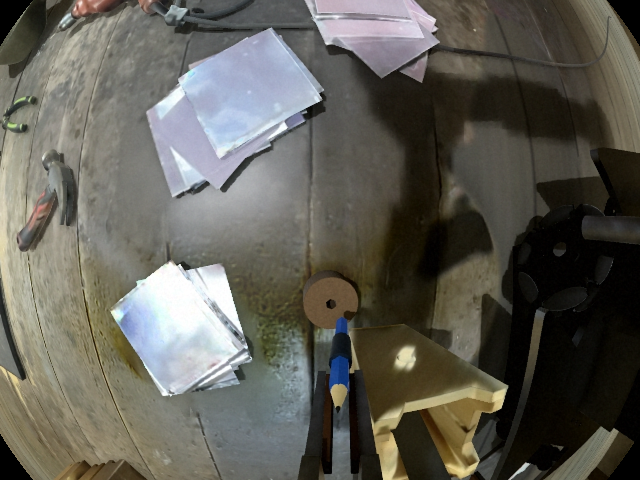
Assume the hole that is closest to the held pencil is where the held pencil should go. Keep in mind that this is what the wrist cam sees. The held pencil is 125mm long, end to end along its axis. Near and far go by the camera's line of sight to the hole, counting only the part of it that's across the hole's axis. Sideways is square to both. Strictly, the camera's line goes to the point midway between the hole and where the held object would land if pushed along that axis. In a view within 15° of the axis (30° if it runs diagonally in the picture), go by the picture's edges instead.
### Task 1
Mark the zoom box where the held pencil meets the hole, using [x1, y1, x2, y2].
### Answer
[280, 270, 380, 370]
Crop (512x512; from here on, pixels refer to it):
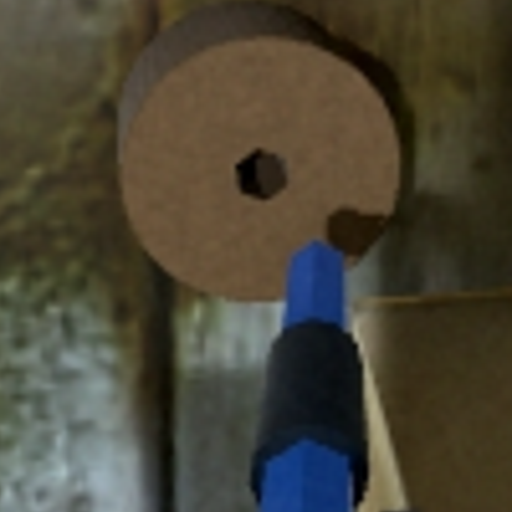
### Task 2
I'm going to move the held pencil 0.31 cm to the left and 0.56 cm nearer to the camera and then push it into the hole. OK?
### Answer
Not yet. Tilt the held pencil's back end 6° to the right and 10° further from the camera, pivoting on its leading end. Then make that move, and slide it straight in.
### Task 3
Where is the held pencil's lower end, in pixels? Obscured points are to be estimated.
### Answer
(317, 268)
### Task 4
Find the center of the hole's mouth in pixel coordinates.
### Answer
(262, 174)
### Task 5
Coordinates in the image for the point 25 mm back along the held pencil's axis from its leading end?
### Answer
(316, 315)
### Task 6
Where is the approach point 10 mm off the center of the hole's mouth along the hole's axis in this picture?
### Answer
(269, 192)
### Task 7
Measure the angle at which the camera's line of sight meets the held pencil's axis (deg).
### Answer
15
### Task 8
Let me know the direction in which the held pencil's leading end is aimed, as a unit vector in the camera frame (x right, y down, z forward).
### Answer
[0.09, 0.05, 0.99]
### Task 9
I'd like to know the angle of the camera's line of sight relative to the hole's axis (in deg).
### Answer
19
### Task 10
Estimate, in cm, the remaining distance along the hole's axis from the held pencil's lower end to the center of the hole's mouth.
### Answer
Hard to tell from this far: roughly 2.40 to 4.90 cm. A closer look would settle it.
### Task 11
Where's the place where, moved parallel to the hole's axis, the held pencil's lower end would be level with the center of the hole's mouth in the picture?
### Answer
(288, 195)
